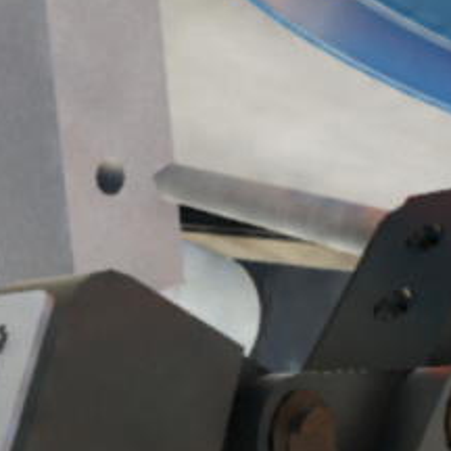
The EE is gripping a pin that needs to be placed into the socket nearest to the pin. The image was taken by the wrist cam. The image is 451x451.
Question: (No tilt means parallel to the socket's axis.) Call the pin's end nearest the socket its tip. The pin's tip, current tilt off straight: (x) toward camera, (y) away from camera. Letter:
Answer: y
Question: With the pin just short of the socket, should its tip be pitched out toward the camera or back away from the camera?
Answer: Out toward the camera
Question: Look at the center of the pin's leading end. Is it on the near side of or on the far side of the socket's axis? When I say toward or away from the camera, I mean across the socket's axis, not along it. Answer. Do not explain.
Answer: near side
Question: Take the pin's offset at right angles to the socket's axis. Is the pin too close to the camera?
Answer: Yes.
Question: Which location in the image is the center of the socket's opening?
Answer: [110, 176]
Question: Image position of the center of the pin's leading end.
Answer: [158, 178]
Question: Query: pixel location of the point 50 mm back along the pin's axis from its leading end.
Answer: [270, 206]
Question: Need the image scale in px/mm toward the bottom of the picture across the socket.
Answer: 3.8
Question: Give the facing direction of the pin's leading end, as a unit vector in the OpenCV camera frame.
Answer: [-0.43, -0.21, 0.88]
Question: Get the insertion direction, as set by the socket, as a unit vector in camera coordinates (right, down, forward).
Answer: [-0.67, -0.10, 0.74]
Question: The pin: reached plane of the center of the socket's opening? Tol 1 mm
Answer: no
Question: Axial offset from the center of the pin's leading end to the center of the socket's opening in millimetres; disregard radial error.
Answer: 20.3 mm
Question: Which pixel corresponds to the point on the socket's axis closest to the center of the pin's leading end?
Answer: [164, 178]
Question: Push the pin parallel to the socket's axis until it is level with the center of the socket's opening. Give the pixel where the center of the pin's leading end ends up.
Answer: [104, 177]
